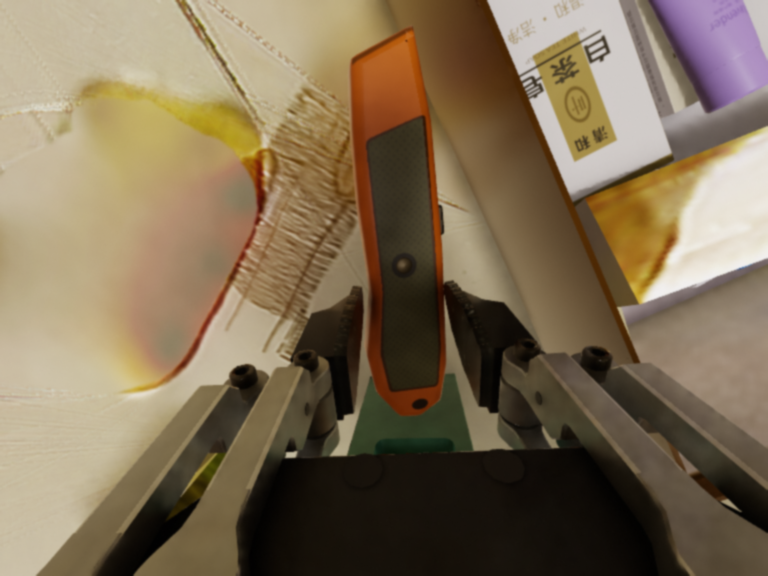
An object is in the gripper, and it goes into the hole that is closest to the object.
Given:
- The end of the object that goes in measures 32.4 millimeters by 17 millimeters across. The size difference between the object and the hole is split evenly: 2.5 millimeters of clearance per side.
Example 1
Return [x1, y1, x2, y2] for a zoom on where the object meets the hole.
[160, 130, 600, 570]
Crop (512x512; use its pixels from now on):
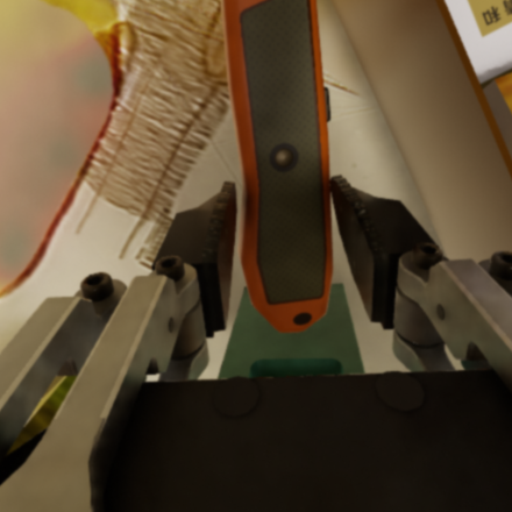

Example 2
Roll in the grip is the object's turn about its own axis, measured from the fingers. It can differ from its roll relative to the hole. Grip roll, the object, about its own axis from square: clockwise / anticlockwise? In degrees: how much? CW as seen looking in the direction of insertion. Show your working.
Across its leading end, its midline runs from (278, 326) to (306, 320)
Square in the fingers, that would run from (277, 324) to (307, 322)
So it's rolled about 10° anticlockwise
Answer: anticlockwise, 10 deg

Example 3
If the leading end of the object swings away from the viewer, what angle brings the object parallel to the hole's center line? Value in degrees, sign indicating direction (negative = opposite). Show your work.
If it were straight, the object would be seen about 59° from end-on
It's seen about 53° from end-on
Its back end leans 59 - 53 = 6° toward the viewer, so its leading end points away from the viewer
Answer: -6

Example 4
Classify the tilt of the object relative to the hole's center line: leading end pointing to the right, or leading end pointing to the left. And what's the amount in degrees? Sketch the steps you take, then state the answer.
Leading end at (292, 323)
50 mm back along its center line: (282, 206)
If it were straight, that would be at (282, 202)
The difference has a component of 0.9 px to the left
At about 2.73 px/mm, that's 0.9 / 2.73 = 0.3 mm
Its back end leans asin(0.3 / 50) = 0° that way
Answer: 0 deg

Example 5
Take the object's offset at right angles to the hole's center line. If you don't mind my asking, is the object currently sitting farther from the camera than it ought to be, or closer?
farther

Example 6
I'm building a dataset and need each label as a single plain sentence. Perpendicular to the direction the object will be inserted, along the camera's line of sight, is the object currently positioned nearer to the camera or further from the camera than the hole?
It is positioned further from the camera.

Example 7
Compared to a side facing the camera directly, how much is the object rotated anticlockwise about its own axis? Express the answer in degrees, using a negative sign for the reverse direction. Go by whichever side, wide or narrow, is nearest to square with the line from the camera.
11

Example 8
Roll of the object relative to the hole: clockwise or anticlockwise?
anticlockwise

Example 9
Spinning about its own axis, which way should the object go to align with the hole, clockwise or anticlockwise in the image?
It should go clockwise.
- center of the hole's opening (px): (295, 376)
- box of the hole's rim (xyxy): [247, 358, 345, 397]
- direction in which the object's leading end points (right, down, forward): [0.10, 0.95, 0.29]
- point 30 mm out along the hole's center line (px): (290, 307)
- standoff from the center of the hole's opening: 19.6 mm
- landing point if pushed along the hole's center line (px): (295, 367)
